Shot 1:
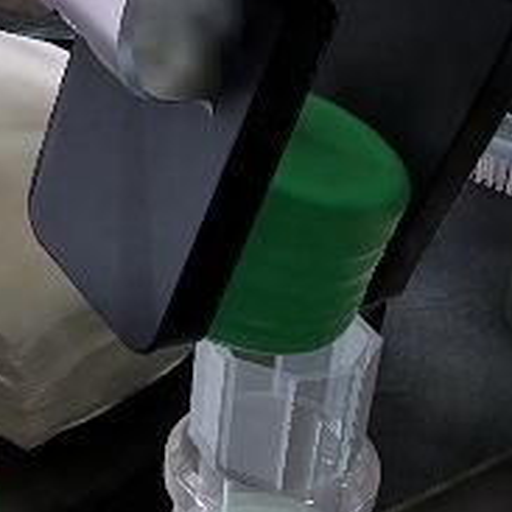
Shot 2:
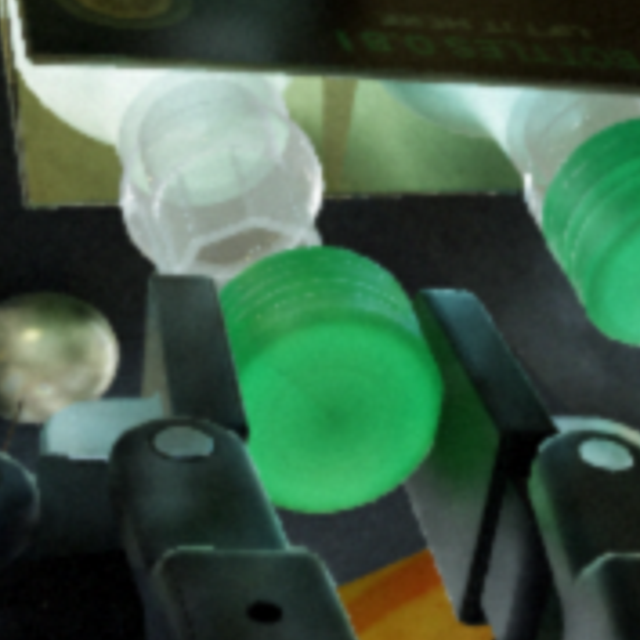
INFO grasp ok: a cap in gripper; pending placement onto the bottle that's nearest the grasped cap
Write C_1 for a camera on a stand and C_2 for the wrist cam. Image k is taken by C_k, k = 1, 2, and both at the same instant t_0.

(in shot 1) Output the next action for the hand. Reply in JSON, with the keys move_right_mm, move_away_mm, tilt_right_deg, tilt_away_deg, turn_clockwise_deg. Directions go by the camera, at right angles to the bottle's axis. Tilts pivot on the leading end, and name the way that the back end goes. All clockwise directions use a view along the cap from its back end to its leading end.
{"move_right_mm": 6.5, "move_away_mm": 1.8, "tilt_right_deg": -14, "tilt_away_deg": 6, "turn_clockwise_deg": 0}
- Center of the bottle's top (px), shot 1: (289, 332)
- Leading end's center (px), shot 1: (233, 284)
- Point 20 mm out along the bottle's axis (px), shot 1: (313, 157)
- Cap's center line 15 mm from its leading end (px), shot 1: (284, 162)
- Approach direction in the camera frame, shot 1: [-0.10, 0.82, 0.56]
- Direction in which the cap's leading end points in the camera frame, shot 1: [-0.33, 0.71, 0.62]
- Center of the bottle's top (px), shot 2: (250, 285)
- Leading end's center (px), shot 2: (305, 340)
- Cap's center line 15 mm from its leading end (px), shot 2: (326, 405)
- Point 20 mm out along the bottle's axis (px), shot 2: (287, 405)
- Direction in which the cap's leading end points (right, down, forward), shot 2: [-0.01, -0.44, 0.90]
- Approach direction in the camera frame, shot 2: [-0.10, -0.65, 0.75]
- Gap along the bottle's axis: 6 mm
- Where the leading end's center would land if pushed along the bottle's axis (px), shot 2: (294, 307)
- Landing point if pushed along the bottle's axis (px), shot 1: (228, 333)
